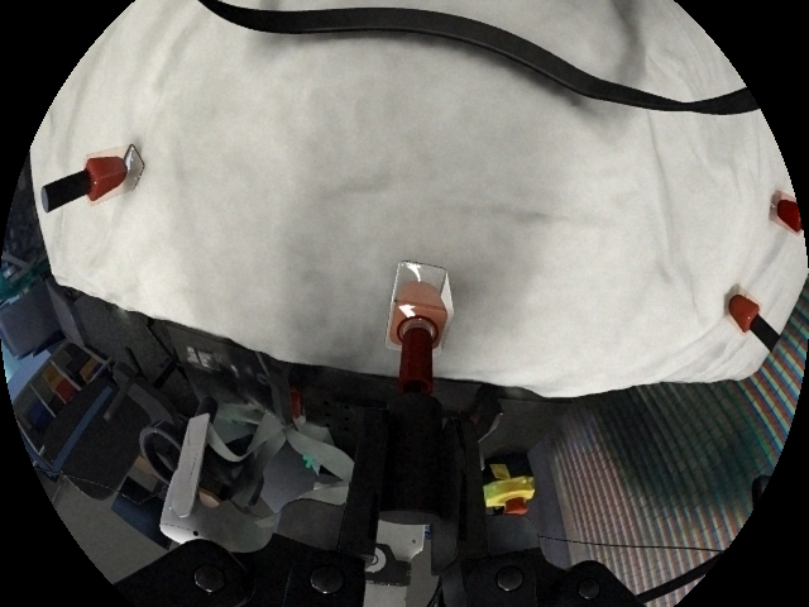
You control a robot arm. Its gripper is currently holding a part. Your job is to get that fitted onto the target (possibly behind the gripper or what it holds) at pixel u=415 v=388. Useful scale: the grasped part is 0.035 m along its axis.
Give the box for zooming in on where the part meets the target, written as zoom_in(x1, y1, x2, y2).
zoom_in(290, 337, 560, 607)
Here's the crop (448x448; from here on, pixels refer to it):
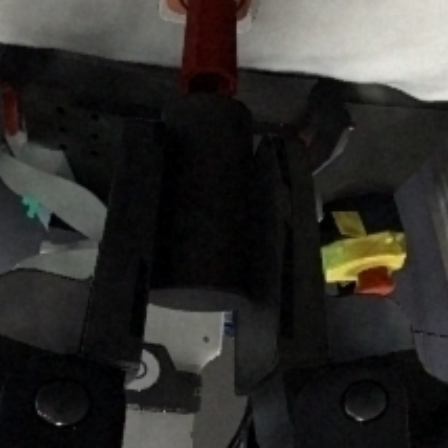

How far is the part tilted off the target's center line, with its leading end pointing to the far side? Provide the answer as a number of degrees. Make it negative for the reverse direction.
-1

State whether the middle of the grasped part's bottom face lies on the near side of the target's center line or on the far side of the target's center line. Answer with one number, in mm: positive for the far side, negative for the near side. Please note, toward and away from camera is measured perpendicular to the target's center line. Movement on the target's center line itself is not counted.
-4.4

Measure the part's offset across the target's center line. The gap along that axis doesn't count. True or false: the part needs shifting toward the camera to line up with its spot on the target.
False
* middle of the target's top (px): [208, 86]
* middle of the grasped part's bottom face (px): [207, 119]
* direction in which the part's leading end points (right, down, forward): [0.07, -0.54, 0.84]
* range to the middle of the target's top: 9.8 cm
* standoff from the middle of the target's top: 11.9 mm
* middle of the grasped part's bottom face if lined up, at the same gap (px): [206, 132]
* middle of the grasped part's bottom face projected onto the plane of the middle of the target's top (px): [209, 72]
